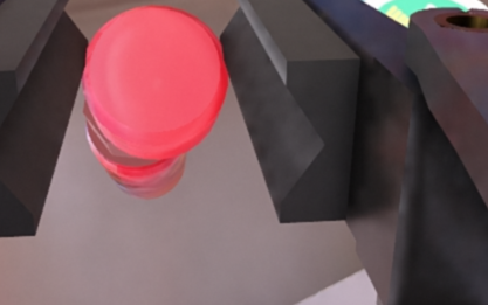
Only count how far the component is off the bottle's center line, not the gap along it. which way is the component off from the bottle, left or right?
right

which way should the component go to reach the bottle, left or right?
left

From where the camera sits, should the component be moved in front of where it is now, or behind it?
behind

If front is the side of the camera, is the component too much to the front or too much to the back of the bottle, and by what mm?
Too much to the front, 3 mm.

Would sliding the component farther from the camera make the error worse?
No
